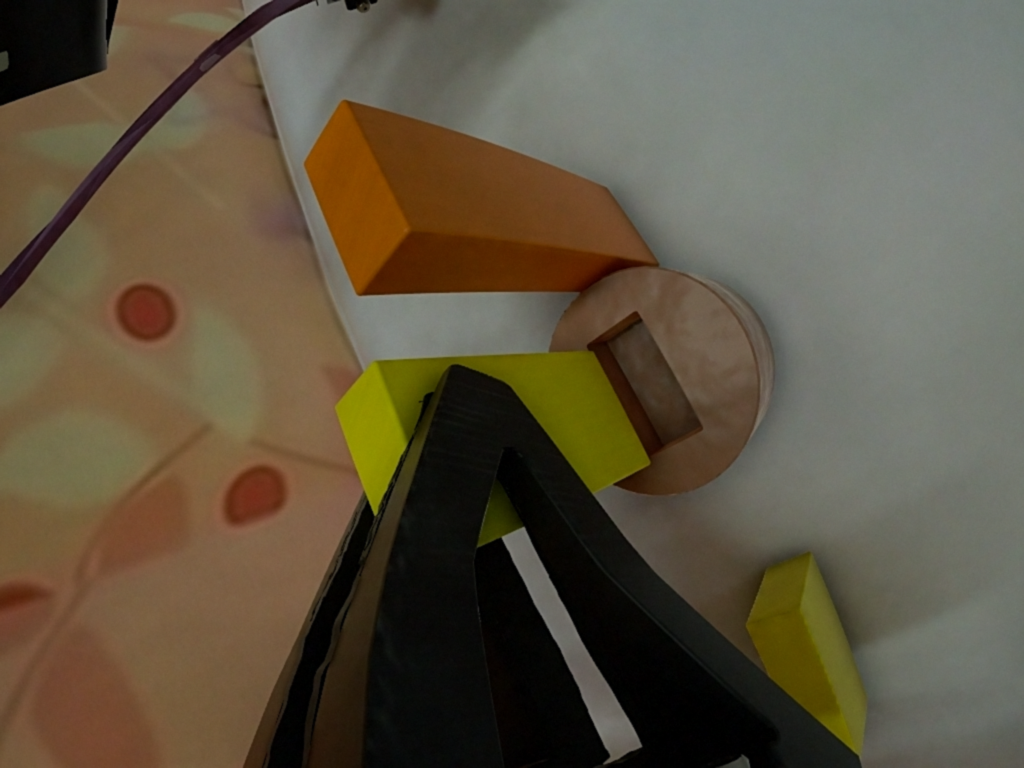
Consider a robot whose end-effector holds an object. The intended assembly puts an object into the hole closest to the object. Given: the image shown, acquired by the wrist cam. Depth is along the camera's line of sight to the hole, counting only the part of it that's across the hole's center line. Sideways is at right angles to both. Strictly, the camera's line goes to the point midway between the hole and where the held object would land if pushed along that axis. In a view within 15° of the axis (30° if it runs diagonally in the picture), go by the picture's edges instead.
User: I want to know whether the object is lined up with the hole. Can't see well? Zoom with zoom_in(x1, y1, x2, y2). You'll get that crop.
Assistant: zoom_in(310, 120, 890, 700)
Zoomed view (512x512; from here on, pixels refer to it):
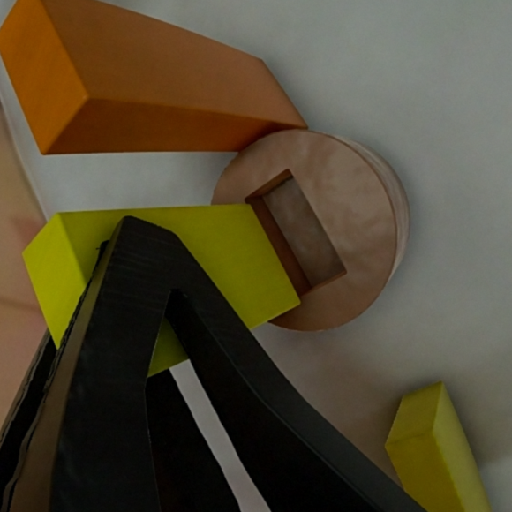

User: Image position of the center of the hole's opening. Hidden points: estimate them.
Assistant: [294, 234]

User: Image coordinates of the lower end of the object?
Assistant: [255, 264]

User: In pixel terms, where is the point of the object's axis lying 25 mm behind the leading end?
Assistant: [197, 280]

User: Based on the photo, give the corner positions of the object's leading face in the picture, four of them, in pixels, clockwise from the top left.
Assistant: [212, 230], [250, 202], [302, 303], [259, 324]

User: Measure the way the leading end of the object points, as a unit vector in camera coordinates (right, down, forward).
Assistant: [0.64, -0.07, 0.76]

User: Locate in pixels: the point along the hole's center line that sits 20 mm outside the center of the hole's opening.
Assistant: [259, 249]

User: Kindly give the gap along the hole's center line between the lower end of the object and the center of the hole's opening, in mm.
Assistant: 3

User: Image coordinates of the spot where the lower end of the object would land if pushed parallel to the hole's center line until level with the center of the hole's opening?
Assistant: [259, 262]

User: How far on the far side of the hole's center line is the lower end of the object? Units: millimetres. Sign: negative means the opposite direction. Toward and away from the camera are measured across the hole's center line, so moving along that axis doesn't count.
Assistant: 13

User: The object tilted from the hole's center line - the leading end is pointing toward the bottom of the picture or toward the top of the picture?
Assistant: down

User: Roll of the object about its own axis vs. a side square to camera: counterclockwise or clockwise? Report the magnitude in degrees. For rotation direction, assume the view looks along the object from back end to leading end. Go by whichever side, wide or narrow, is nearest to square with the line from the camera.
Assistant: 14° counterclockwise

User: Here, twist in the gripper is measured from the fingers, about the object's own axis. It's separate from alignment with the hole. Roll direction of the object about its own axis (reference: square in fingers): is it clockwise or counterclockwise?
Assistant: clockwise

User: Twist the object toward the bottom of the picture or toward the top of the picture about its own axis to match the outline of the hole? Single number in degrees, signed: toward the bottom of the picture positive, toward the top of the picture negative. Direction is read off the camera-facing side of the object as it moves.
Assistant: 1
